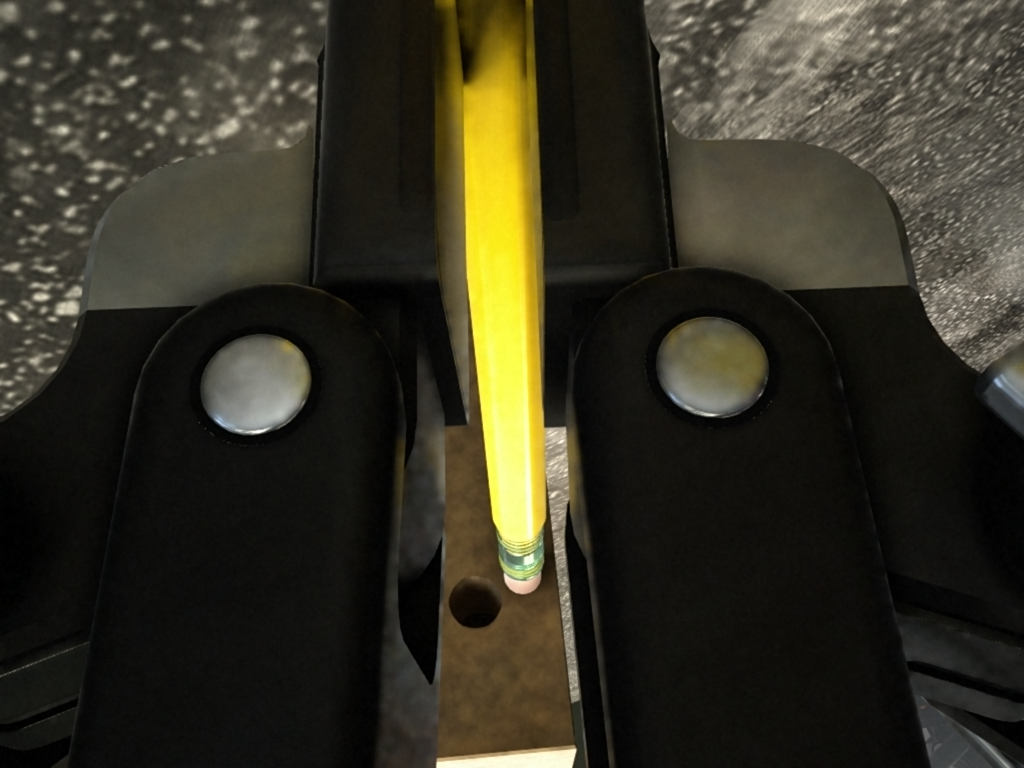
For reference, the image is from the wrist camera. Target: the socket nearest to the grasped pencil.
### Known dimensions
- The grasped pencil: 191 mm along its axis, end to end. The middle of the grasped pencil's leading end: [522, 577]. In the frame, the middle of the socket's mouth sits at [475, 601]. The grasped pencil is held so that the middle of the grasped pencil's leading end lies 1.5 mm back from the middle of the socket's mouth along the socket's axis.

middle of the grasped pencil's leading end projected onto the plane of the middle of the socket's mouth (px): [522, 580]
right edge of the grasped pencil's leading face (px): [540, 576]
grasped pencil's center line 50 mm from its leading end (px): [514, 437]
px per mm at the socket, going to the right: 5.9
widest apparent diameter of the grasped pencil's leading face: 36 px
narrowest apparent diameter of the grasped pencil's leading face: 34 px
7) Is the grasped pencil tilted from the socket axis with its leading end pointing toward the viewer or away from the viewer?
toward
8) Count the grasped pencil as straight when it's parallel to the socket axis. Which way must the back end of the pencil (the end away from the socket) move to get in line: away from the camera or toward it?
Toward it
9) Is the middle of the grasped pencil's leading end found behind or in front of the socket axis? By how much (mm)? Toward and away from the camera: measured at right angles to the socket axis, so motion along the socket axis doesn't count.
behind, 2.9 mm
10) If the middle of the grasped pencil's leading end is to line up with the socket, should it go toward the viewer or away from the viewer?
toward
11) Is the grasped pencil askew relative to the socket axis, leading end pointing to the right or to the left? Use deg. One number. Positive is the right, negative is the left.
0.3
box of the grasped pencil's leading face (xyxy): [504, 560, 541, 595]
